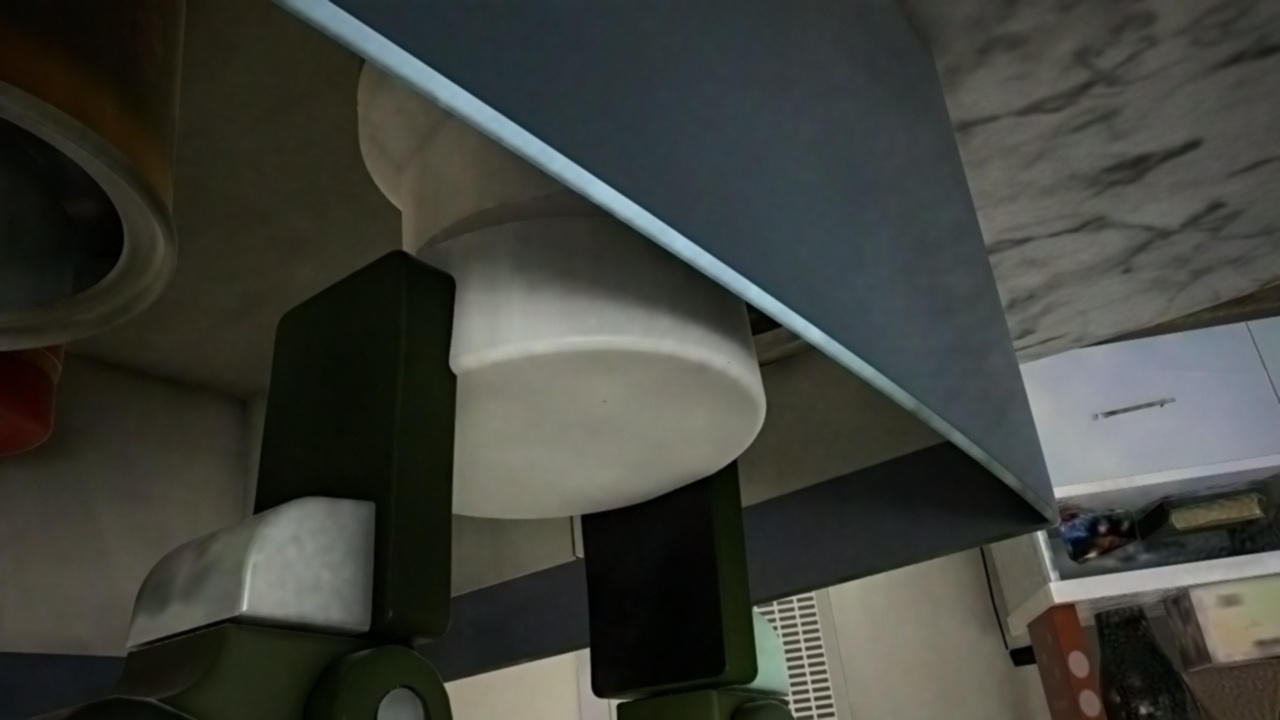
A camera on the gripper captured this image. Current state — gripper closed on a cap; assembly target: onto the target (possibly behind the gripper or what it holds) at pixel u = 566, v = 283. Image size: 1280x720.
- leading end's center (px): x=554, y=332
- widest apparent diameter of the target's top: 320 px
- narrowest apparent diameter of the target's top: 156 px
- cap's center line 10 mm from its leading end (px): x=562, y=404
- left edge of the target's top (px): x=404, y=297
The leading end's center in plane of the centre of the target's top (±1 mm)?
no
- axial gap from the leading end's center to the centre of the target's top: 8.2 mm
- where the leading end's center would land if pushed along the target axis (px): x=549, y=274
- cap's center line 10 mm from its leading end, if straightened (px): x=560, y=407
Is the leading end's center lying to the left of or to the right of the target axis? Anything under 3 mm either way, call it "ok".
ok
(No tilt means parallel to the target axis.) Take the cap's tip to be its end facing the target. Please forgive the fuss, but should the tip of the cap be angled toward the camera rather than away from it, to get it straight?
Yes
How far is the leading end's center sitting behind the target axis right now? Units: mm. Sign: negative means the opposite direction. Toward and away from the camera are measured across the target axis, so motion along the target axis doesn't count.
-2.8
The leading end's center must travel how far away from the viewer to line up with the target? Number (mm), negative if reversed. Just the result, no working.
2.8
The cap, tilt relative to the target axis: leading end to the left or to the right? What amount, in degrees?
1° left
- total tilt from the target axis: 4°
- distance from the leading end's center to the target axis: 3.5 mm
